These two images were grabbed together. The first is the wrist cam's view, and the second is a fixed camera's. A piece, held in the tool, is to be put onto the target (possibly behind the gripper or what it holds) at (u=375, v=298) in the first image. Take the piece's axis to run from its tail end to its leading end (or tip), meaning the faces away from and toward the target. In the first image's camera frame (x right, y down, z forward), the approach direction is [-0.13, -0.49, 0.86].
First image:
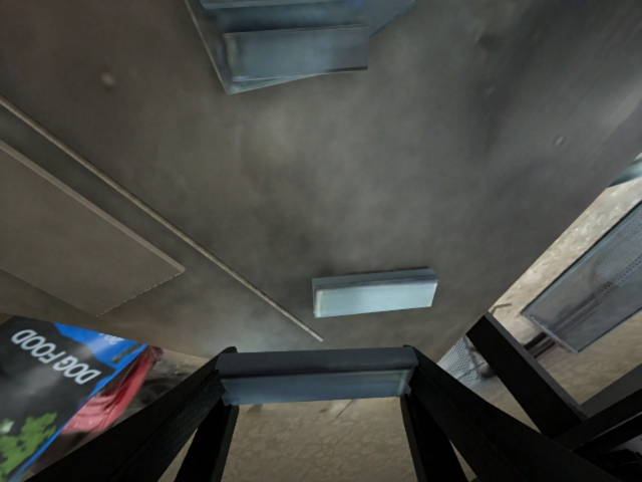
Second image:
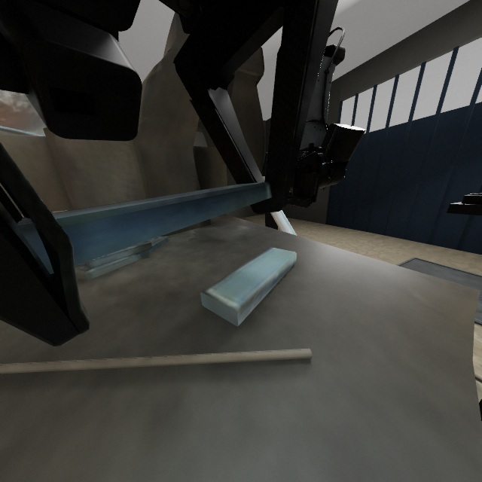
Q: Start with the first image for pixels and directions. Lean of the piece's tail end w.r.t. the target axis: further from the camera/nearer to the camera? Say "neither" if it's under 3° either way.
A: neither
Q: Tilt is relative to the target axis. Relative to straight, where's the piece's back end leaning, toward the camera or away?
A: It's leaning toward the camera.
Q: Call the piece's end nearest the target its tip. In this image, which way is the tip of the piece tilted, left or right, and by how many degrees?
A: Right, 4.1 degrees
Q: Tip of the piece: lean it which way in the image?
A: Left
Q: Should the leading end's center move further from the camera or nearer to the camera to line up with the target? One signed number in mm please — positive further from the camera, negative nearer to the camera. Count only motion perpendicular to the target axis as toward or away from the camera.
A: 9.2
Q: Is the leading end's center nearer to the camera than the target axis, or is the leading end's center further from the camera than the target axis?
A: nearer
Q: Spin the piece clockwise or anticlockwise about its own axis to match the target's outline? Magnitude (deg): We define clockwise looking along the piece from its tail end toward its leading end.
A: anticlockwise, 0.8°
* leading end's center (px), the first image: (317, 367)
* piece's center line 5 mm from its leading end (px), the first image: (318, 381)
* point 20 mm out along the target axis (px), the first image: (391, 332)
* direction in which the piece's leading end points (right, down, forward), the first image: [-0.05, -0.48, 0.87]
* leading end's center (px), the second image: (197, 215)
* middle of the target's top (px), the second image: (257, 267)
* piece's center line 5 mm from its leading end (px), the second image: (194, 198)
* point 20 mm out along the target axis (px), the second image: (257, 229)
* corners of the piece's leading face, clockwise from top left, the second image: (41, 249), (237, 198), (273, 198), (46, 275)
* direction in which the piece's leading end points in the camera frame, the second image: [0.11, 0.93, 0.36]
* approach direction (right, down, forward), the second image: [0.05, 0.95, 0.31]
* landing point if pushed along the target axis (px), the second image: (209, 301)
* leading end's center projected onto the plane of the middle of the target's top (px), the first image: (309, 302)
